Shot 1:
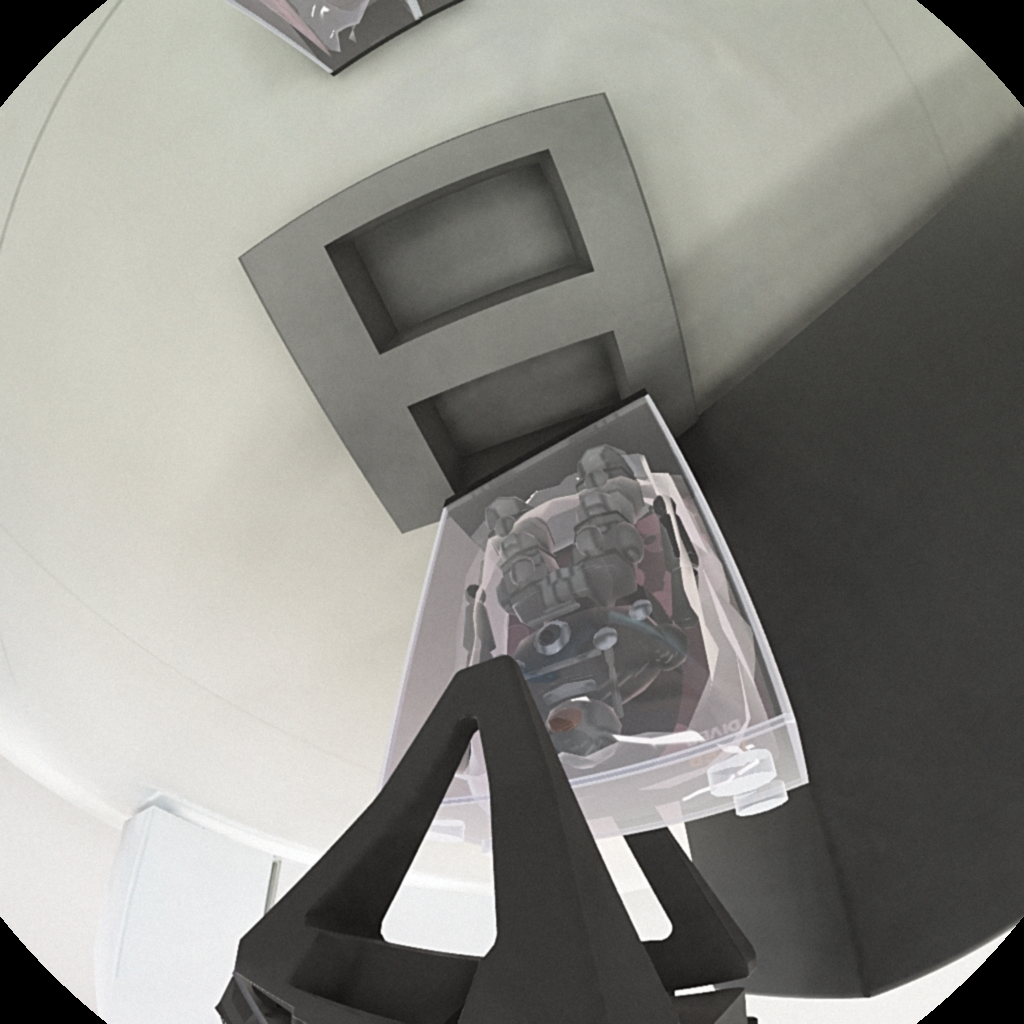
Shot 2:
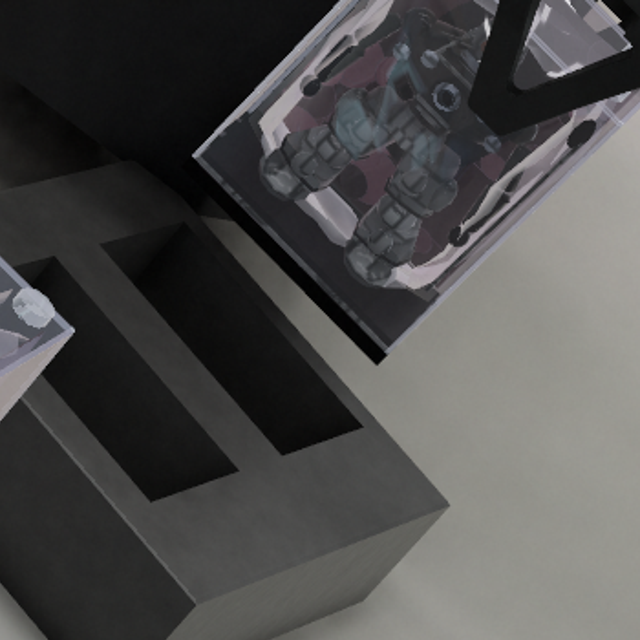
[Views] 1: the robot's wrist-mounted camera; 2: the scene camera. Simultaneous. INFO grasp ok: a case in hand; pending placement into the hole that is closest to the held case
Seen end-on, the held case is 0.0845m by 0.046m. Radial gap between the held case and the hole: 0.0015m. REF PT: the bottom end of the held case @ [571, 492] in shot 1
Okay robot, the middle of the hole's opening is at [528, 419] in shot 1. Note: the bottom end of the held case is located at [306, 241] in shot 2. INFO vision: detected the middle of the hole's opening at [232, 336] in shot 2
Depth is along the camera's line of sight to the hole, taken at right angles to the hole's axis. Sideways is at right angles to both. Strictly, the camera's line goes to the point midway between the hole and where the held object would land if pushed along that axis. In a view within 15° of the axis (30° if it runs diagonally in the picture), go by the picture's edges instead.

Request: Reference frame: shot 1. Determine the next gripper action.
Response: Tilt the case's rear end 4 degrees to the right, pivoting on its leading end. Twist it 13 degrees clockwise, as seen from its rear end. Shift the case 11 mm to the left and 19 mm nearer to the camera. Then slide it straight in.

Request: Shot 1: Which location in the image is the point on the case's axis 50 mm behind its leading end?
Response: [581, 590]

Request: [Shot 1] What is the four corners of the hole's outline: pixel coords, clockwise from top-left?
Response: [406, 406], [613, 330], [642, 435], [456, 497]

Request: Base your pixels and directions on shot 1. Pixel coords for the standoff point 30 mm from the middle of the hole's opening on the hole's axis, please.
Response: [533, 454]

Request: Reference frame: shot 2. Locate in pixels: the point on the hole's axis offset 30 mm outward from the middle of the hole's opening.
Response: [288, 270]

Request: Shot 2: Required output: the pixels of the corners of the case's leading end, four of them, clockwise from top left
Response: [180, 166], [238, 119], [428, 314], [376, 366]

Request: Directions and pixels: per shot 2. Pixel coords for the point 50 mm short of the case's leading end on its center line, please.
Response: [408, 138]

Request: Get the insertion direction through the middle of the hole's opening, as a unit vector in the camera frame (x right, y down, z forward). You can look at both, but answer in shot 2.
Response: [-0.58, 0.66, 0.48]

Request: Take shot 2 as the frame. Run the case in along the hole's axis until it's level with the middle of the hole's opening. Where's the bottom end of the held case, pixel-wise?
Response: [249, 307]

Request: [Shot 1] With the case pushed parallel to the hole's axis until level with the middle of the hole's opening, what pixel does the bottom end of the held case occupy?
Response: [561, 452]
